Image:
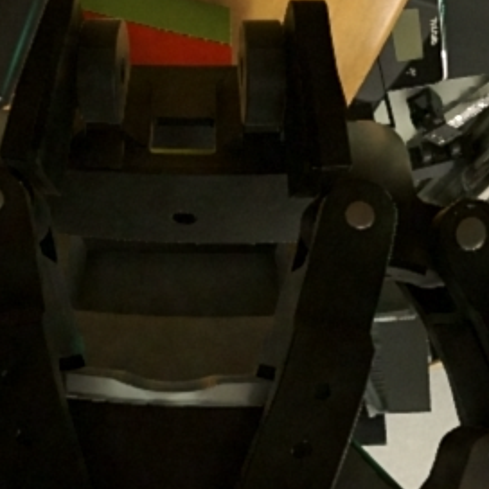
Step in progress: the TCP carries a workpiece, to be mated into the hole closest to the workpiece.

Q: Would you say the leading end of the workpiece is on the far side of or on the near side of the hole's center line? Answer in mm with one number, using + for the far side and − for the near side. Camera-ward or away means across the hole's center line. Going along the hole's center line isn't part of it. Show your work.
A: Leading end at [185, 190], hole at [178, 270]
Gap along the axis ≈ 58.1 mm
Pushed straight in, it lands at [187, 258]
Its miss has a component of 11.8 px to the far side
Scale that way ≈ 2.57 px/mm
Offset = 11.8 / 2.57 = 4.6 mm
Final answer: +4.6
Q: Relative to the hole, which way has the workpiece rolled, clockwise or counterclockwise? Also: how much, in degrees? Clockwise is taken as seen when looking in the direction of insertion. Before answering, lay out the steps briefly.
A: Across its leading end, its midline runs from [44, 183] to [328, 185]
Matched to the hole, that would run from [44, 183] to [328, 185]
So it's rolled about 0°
Final answer: 0 degrees
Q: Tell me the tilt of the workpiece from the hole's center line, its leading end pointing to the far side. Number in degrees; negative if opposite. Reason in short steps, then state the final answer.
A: If it were straight, the workpiece would be seen about 26° from end-on
It's seen about 34° from end-on
Its tail end leans 34 - 26 = 8° to the far side, so its leading end points to the near side
Final answer: -8
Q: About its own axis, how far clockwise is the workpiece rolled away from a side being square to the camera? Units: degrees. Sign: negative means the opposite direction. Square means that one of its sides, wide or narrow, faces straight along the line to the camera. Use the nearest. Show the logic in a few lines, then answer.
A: Across its leading end, its midline runs from [44, 183] to [328, 185]
Square to the camera, that would run from [43, 188] to [327, 180]
So it's rolled about 3° clockwise
Final answer: +3
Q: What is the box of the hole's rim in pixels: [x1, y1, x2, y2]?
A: [61, 220, 293, 314]
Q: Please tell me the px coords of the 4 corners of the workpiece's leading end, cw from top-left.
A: [55, 136], [319, 138], [338, 239], [31, 236]
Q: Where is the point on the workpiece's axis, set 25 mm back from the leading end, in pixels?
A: [183, 131]
